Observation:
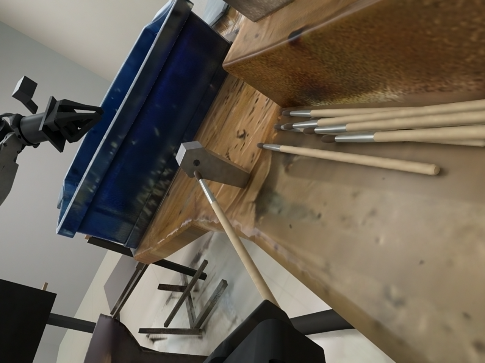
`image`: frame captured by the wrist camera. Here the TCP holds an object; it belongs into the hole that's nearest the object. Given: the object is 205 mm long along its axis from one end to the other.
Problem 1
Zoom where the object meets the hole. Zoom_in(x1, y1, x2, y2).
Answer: zoom_in(140, 120, 240, 220)
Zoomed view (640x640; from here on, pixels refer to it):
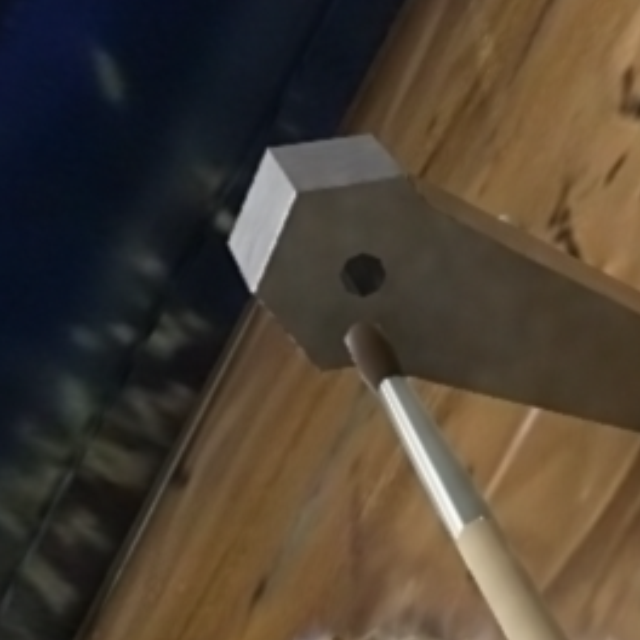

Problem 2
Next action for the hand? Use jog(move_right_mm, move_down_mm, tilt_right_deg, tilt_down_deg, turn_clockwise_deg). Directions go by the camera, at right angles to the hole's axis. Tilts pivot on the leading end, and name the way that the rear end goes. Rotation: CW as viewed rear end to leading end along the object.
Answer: jog(4.1, -2.4, -6, -14, 0)

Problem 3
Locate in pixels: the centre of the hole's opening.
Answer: (363, 275)

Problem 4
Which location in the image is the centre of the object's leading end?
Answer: (355, 323)

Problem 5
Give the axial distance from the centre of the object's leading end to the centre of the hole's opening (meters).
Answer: 0.0158 m

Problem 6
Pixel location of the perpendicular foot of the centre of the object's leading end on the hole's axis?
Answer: (383, 305)

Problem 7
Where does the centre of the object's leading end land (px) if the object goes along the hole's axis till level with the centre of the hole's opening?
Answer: (337, 292)
